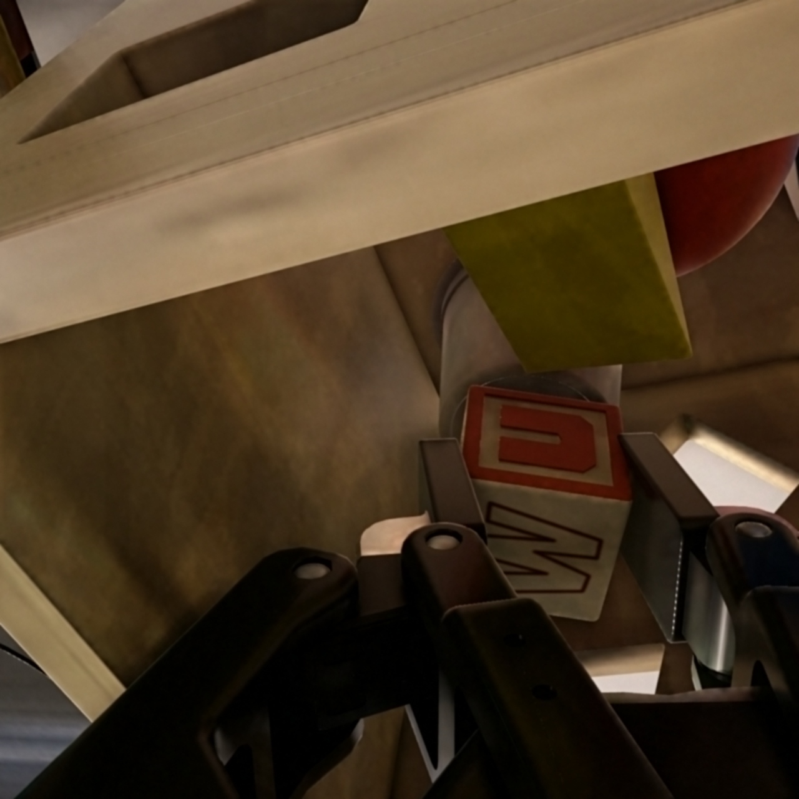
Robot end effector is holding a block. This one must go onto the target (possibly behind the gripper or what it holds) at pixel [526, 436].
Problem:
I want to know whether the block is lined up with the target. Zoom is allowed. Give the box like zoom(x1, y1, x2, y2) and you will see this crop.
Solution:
zoom(340, 240, 740, 640)
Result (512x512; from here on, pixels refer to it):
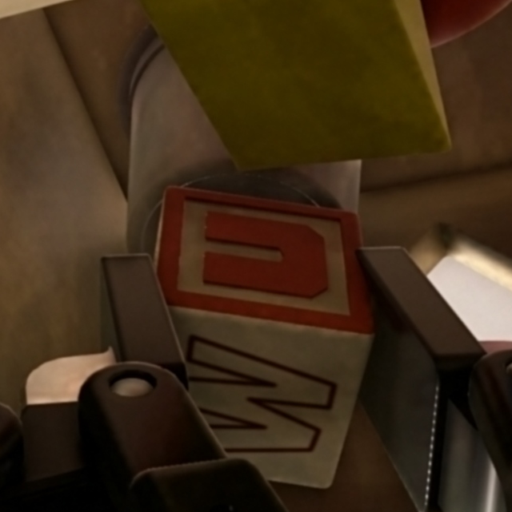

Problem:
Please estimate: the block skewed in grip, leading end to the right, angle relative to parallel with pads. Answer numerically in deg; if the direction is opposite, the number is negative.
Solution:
10

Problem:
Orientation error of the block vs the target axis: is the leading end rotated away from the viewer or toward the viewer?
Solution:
Away

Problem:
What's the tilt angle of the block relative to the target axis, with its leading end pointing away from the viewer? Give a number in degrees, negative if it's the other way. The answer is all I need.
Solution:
6

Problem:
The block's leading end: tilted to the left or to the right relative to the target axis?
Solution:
Left

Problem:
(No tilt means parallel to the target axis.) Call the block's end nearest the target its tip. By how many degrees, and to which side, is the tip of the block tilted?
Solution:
2° to the left

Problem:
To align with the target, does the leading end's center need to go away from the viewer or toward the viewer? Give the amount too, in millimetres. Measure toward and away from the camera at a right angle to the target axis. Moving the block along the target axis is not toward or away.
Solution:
Away, 0.4 mm

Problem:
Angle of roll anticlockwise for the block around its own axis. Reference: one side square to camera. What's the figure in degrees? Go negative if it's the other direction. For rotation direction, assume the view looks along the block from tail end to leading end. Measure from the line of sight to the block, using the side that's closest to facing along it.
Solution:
-9

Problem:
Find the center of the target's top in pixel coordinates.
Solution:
[238, 252]

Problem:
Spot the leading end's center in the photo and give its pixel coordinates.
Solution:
[246, 274]

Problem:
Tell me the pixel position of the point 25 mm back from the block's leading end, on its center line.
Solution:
[246, 377]

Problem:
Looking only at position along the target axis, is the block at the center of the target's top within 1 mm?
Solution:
No

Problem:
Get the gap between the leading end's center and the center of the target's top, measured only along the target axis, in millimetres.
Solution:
5.7 mm

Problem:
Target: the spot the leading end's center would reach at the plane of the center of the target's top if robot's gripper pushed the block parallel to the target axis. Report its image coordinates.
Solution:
[247, 251]
